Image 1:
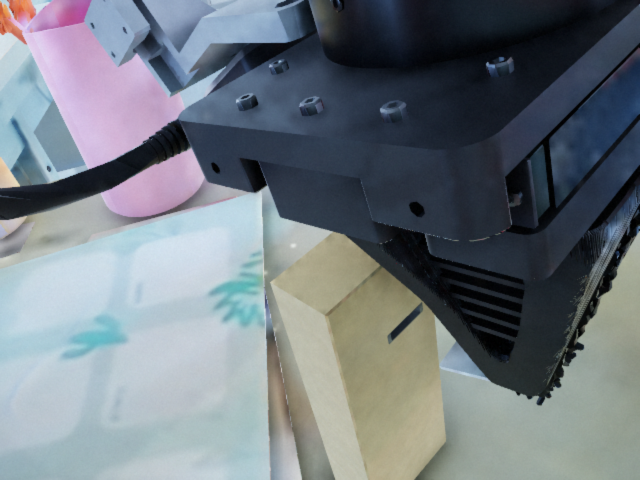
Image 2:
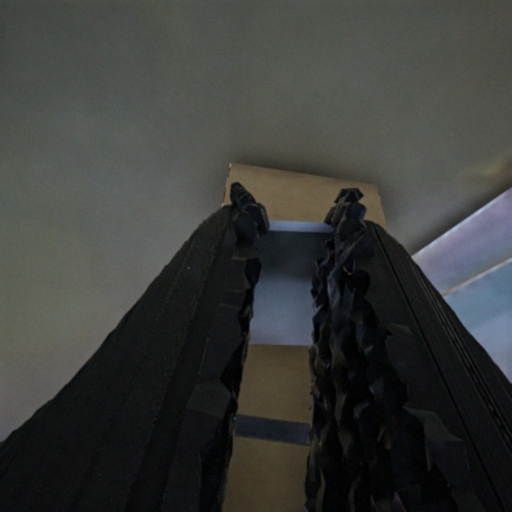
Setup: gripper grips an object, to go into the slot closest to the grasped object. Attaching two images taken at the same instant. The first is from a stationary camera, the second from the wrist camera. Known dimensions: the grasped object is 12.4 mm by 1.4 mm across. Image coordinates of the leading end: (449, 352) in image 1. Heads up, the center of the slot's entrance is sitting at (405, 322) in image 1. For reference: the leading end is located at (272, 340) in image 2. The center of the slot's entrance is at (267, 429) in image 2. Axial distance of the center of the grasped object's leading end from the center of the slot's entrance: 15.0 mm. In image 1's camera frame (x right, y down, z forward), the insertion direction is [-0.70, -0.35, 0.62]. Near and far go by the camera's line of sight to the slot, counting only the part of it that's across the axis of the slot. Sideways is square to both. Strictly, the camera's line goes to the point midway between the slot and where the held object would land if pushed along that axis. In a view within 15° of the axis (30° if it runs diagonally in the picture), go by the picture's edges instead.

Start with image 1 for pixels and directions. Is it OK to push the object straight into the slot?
Not yet. Swing the object's rear end 13° down in the image and 15° away from the camera, pivoting on its leading end. Roll it 5° clockwise, as seen from its rear end. Shift the object 1.5 mm up in the image and 5.7 mm toward the camera. Then push it straight in.
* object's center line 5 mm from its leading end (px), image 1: (462, 355)
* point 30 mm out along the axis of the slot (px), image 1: (488, 368)
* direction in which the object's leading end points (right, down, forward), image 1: [-0.63, -0.04, 0.77]
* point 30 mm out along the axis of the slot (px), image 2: (302, 296)
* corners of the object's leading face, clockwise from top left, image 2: (232, 335), (311, 337), (312, 346), (232, 344)
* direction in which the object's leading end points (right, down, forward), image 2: [-0.06, 0.53, 0.85]
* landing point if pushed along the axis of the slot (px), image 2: (258, 399)
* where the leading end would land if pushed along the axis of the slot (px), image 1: (410, 331)

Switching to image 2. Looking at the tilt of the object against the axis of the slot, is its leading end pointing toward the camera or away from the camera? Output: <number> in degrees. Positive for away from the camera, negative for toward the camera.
20

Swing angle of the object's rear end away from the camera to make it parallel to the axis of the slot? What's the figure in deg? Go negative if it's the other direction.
20
